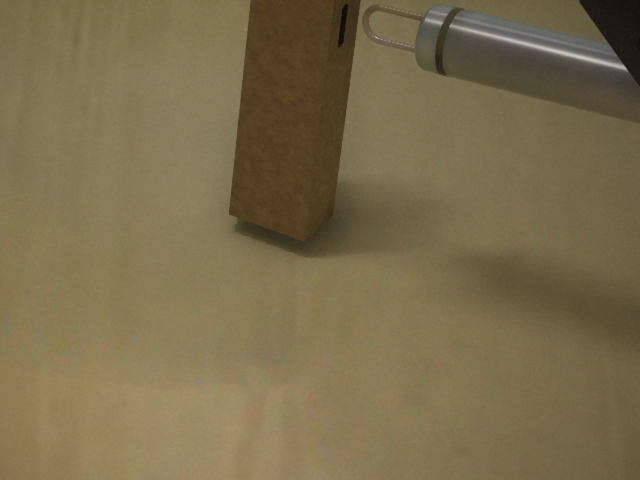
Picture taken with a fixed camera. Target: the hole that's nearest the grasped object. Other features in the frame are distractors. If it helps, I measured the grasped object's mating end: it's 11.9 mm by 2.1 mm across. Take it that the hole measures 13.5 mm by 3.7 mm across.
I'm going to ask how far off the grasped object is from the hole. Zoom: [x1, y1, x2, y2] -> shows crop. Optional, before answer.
[330, 0, 480, 150]
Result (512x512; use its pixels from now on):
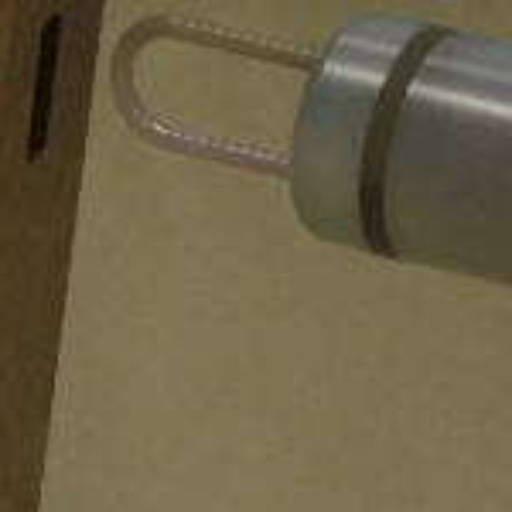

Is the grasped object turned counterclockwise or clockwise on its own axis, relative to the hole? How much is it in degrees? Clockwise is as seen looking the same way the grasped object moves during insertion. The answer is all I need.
clockwise, 1 degree

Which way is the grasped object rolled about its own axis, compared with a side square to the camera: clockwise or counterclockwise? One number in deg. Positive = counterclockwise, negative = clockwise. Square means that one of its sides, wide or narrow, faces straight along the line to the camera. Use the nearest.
25

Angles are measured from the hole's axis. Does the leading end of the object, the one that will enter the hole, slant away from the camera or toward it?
away

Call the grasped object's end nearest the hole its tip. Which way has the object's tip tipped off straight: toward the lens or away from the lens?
Away from the lens, by 4°.

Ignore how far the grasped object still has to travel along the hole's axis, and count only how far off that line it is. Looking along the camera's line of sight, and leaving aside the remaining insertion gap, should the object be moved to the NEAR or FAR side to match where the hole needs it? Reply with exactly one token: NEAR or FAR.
FAR

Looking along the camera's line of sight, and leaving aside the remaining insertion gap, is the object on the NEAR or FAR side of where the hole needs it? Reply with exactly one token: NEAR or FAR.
NEAR

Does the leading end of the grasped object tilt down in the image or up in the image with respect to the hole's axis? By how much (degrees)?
down, 4 degrees

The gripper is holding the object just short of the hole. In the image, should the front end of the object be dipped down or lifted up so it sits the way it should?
up
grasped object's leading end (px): (110, 68)
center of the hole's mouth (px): (43, 88)
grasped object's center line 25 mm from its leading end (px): (383, 135)
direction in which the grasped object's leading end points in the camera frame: [-0.87, -0.25, 0.42]
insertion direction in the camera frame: [-0.88, -0.32, 0.34]
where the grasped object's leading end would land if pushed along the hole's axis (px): (43, 46)
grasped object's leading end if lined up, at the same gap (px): (110, 109)
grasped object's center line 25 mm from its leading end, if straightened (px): (386, 156)
